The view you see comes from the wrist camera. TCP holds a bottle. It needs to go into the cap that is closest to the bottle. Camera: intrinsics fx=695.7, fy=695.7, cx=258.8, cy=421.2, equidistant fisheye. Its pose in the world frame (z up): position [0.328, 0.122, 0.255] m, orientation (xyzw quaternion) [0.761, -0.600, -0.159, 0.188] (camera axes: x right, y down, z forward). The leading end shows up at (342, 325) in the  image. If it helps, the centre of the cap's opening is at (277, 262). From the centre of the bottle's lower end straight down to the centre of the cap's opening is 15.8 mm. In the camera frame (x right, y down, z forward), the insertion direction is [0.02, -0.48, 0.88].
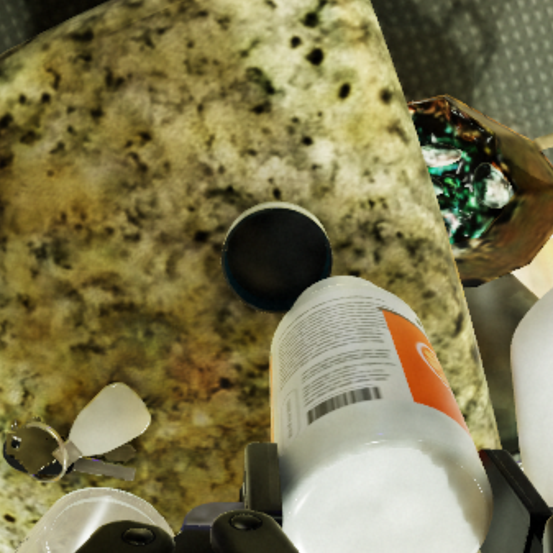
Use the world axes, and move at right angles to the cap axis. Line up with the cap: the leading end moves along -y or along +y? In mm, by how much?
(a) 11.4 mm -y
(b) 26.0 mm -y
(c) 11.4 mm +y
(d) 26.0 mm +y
d
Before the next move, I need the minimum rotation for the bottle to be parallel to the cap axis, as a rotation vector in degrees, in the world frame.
[-2, 5, 0]
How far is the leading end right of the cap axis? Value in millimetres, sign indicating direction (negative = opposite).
+18.9
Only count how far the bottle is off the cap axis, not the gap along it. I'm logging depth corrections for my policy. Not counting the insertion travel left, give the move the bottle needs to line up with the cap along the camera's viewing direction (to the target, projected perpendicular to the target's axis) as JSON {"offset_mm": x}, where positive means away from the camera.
{"offset_mm": -21.6}
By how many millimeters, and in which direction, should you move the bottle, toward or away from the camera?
21.6 mm toward the camera
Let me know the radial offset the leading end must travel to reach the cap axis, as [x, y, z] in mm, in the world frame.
[12.2, 26.0, 0.0]
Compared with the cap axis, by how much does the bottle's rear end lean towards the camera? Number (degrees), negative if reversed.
-5.2
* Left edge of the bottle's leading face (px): (289, 333)
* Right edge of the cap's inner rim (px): (329, 253)
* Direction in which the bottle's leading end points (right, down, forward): [0.00, -0.56, 0.83]
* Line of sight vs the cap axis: 15.4 deg
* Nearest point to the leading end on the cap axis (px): (277, 274)
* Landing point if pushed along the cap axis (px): (338, 310)
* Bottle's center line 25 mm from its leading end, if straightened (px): (349, 353)
